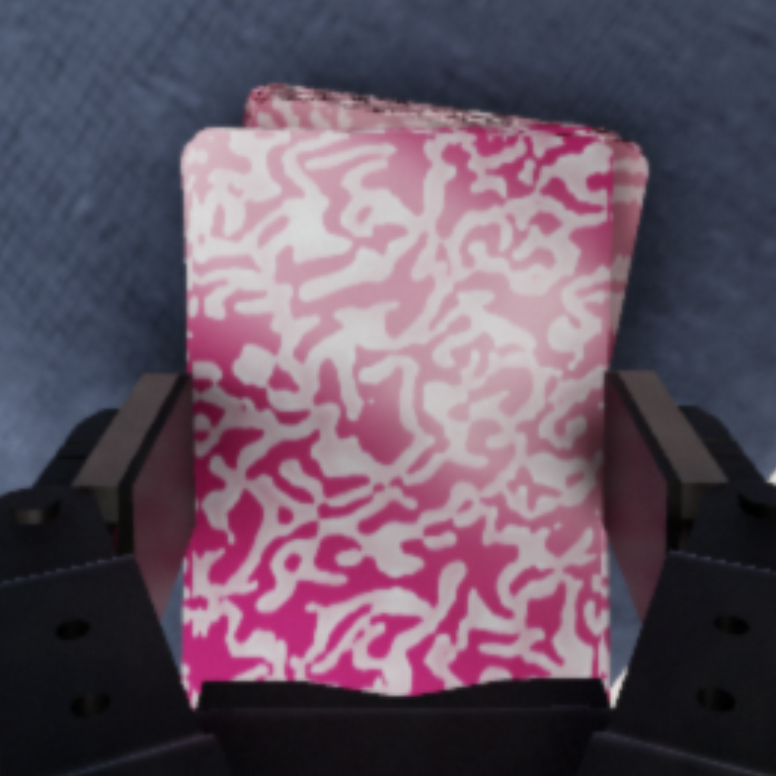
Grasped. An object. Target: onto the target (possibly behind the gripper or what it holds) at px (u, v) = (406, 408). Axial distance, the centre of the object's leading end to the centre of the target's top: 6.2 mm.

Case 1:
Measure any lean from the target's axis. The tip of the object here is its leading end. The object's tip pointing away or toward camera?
away
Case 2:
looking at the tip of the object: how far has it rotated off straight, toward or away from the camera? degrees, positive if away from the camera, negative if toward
+7°
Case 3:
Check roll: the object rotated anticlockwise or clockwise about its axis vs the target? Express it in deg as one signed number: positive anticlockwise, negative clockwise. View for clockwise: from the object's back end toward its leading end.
10
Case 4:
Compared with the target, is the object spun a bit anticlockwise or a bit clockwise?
anticlockwise
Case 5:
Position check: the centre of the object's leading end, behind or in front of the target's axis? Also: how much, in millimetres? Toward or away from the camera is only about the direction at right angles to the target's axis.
Behind, 0.5 mm
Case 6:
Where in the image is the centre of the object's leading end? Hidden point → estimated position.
(405, 431)
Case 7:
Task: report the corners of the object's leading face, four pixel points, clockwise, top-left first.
(187, 130), (604, 119), (612, 720), (211, 732)
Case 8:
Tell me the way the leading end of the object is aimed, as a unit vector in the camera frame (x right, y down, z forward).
[-0.01, -0.06, 1.00]
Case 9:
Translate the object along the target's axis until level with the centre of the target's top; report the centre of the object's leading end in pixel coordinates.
(404, 412)
